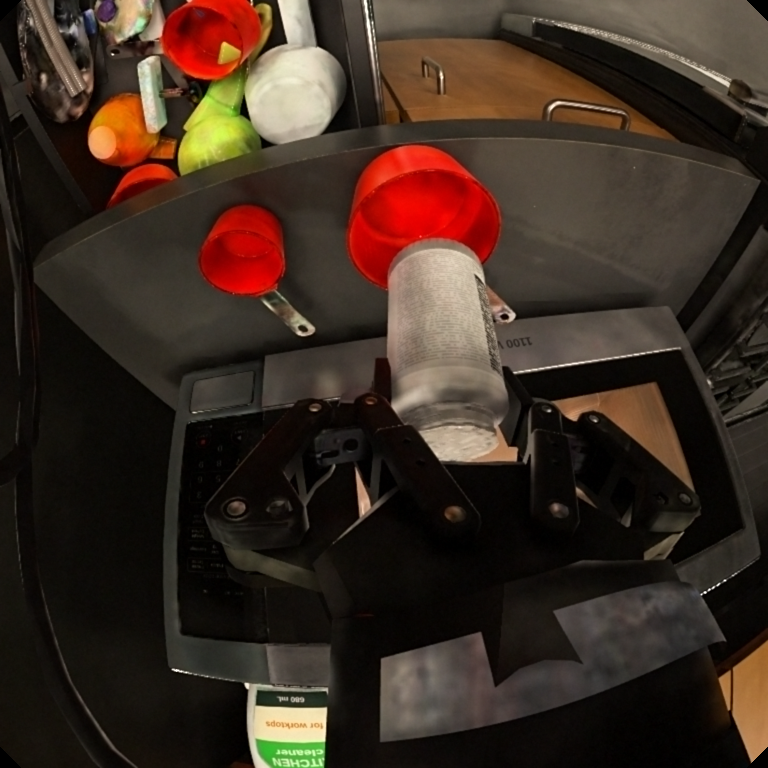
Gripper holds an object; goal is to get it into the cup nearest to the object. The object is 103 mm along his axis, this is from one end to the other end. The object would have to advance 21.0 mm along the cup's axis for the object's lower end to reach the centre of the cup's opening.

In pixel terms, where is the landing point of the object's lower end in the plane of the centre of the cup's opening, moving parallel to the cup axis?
(427, 248)

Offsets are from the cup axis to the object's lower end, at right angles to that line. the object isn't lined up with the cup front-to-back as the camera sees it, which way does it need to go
forward, toward the camera

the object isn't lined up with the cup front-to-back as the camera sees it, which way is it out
back, away from the camera

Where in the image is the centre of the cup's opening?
(426, 239)

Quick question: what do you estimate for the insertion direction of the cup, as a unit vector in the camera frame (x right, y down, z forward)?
[-0.12, -0.87, 0.49]

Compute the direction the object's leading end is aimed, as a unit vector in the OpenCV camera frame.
[0.02, -0.86, 0.51]

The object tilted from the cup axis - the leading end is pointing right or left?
right

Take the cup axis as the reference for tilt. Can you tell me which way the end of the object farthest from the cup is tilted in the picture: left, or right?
Left

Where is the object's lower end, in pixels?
(435, 272)

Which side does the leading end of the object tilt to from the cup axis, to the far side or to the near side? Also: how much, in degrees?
far side, 4°

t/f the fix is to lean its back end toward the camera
false

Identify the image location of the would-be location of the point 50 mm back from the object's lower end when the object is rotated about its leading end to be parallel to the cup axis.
(455, 343)

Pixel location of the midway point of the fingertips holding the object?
(440, 377)

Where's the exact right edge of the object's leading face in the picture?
(479, 264)
